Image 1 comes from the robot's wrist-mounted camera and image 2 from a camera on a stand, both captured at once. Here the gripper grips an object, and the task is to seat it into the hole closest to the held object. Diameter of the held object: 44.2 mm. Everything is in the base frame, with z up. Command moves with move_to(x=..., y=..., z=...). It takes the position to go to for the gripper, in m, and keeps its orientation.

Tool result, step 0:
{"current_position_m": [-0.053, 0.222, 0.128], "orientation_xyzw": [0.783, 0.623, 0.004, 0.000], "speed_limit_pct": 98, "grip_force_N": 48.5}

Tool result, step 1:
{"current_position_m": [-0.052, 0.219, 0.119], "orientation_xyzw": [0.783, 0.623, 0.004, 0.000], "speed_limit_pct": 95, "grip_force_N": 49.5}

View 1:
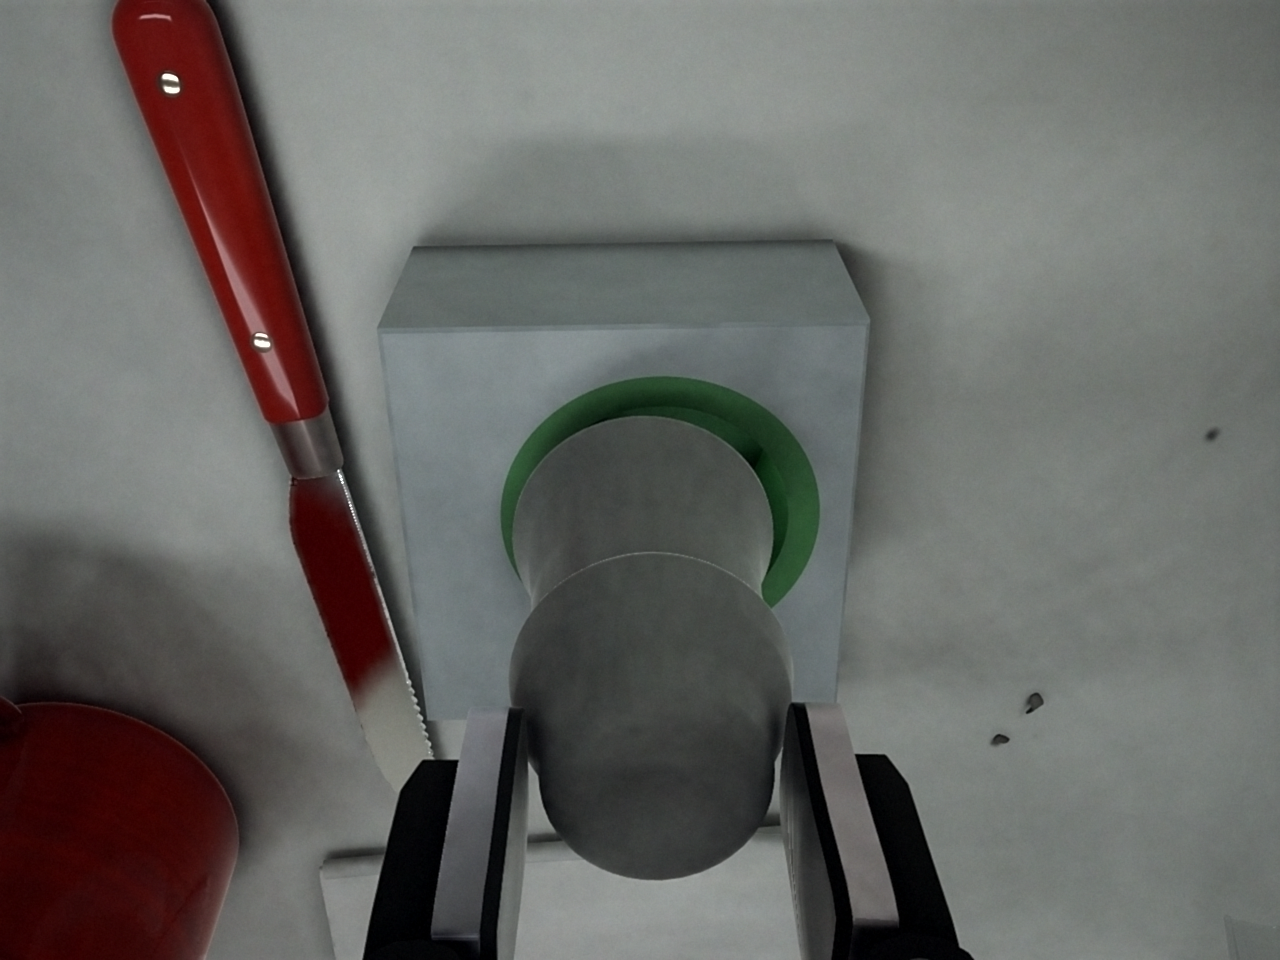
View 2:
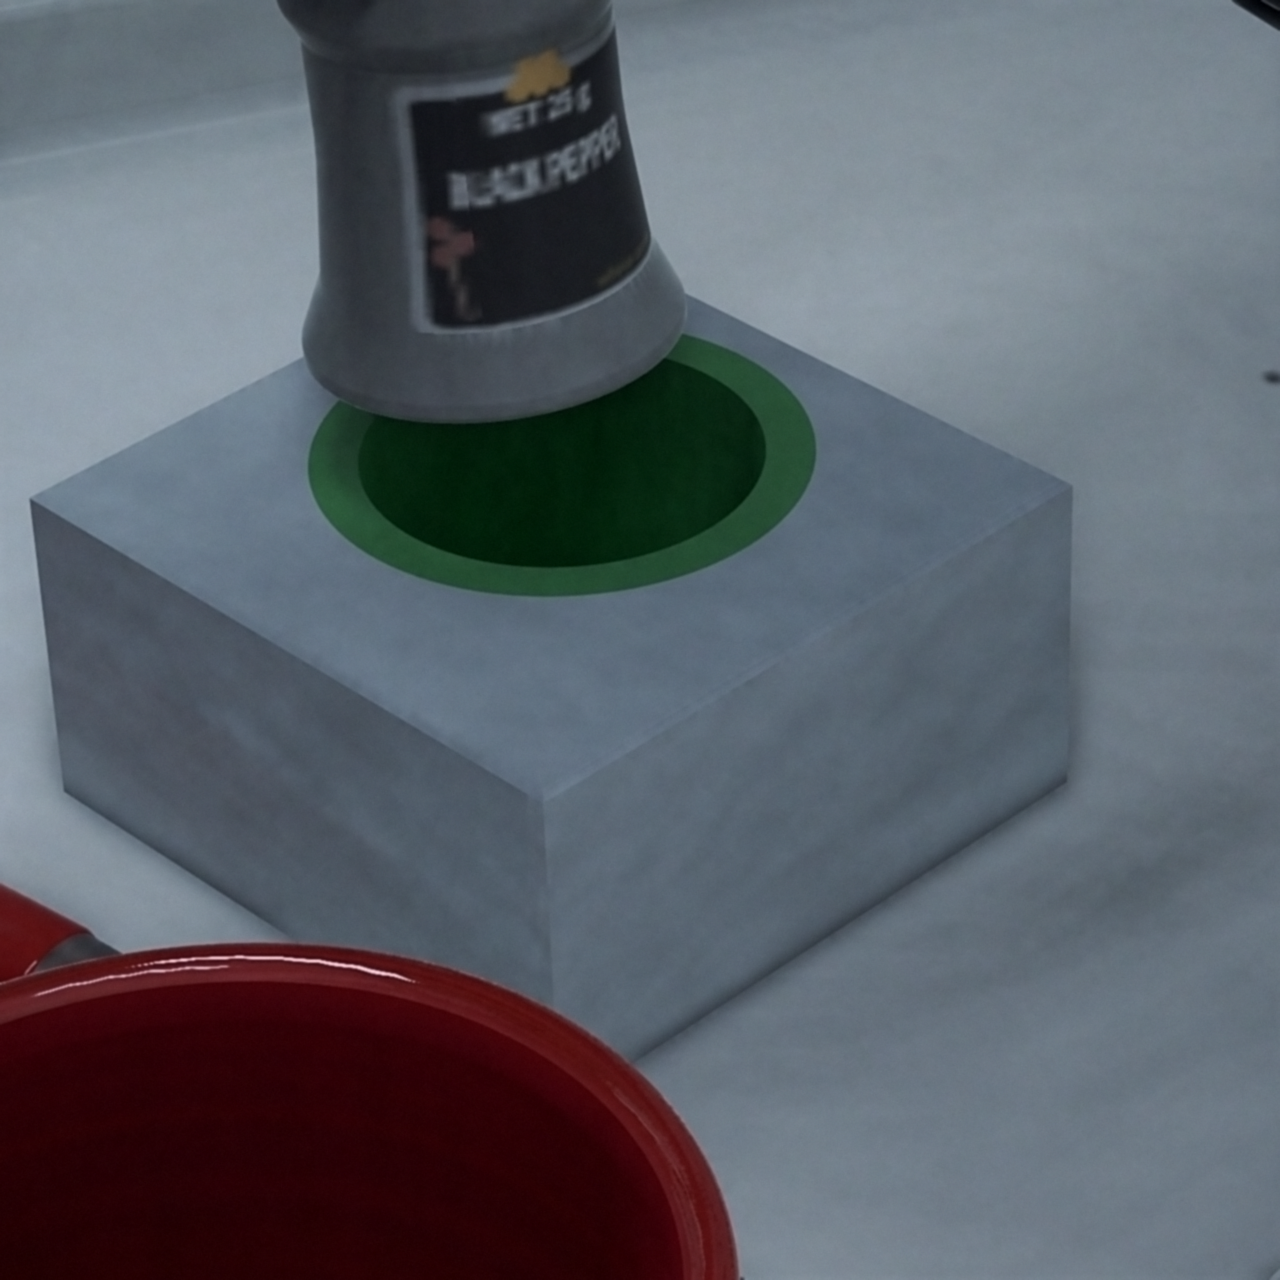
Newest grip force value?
49.5 N
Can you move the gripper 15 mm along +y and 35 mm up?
move_to(x=-0.052, y=0.234, z=0.154)
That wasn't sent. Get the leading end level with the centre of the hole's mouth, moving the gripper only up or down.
move_to(x=-0.052, y=0.219, z=0.104)
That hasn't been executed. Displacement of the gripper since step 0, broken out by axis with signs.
[0.001, -0.003, -0.009]
